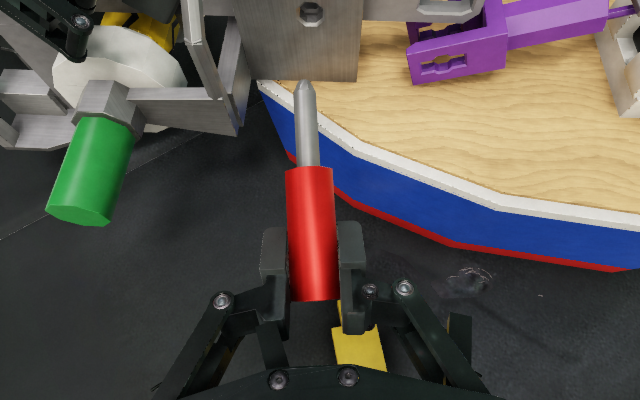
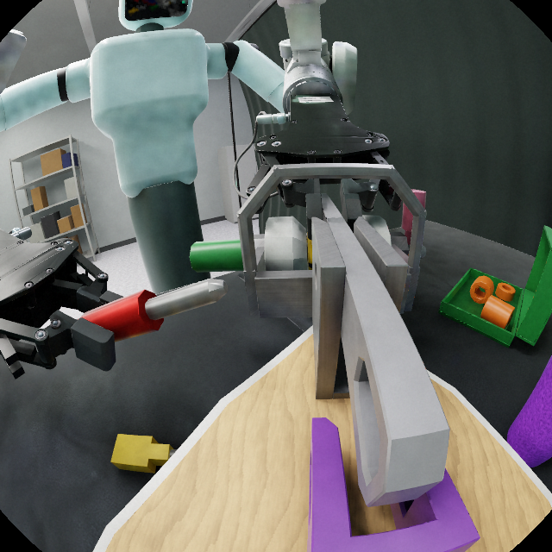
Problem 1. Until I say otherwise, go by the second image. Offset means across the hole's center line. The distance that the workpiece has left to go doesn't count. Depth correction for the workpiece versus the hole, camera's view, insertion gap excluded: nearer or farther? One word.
nearer

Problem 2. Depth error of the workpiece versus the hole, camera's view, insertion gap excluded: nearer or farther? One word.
farther

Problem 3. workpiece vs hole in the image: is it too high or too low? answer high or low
low

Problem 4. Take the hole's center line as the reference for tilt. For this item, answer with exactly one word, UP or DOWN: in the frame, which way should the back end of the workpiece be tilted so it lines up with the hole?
UP

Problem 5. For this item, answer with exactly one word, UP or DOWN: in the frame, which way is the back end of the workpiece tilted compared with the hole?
DOWN
